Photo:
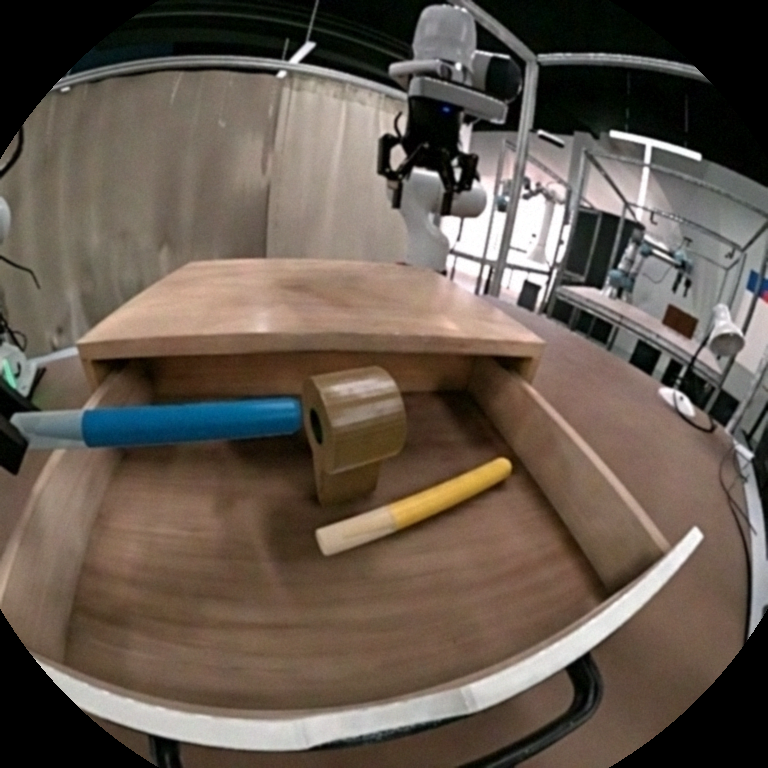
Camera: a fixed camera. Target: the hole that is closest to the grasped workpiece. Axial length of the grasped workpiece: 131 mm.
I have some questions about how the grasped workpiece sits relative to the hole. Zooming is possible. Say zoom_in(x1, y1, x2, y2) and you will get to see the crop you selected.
zoom_in(160, 320, 360, 520)
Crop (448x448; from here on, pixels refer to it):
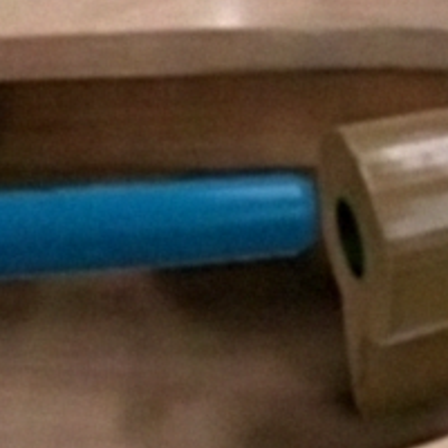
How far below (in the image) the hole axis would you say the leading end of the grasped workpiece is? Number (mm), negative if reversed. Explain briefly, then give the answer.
Leading end at (310,211), hole at (349,238)
Gap along the axis ≈ 9.2 mm
Pushed straight in, it lands at (355,202)
Its miss has a component of 33.6 px up in the image
Scale that way ≈ 4.96 px/mm
Offset = 33.6 / 4.96 = 6.8 mm
Answer: -6.8
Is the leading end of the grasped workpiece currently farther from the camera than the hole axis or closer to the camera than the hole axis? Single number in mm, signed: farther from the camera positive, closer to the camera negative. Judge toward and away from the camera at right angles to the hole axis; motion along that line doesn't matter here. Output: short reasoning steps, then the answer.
Leading end at (310,211), hole at (349,238)
Gap along the axis ≈ 9.2 mm
Pushed straight in, it lands at (355,202)
Its miss has a component of 13.9 px closer to the camera
Scale that way ≈ 1.28 px/mm
Offset = 13.9 / 1.28 = 10.9 mm
Answer: -10.9
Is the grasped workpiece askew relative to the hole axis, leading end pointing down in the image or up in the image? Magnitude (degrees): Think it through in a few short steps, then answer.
Leading end at (310,211)
50 mm back along its center line: (46,231)
If it were straight, that would be at (54,263)
The difference has a component of 32.0 px up in the image
At about 5.71 px/mm, that's 32.0 / 5.71 = 5.6 mm
Its back end leans asin(5.6 / 50) = 6° that way, so its leading end points down in the image
Answer: Down, 6°
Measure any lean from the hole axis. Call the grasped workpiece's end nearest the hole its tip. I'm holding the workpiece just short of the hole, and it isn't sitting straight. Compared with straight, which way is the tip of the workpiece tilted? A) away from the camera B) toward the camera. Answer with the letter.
A
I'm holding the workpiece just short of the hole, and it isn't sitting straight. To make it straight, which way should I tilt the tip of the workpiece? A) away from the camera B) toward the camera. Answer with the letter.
B
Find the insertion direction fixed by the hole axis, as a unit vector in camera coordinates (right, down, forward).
[0.86, -0.17, 0.48]
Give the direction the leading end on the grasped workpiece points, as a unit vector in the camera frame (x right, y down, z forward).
[0.84, -0.04, 0.54]
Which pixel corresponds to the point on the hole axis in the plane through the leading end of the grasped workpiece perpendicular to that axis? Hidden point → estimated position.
(307,247)
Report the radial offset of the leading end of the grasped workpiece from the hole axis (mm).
12.8 mm
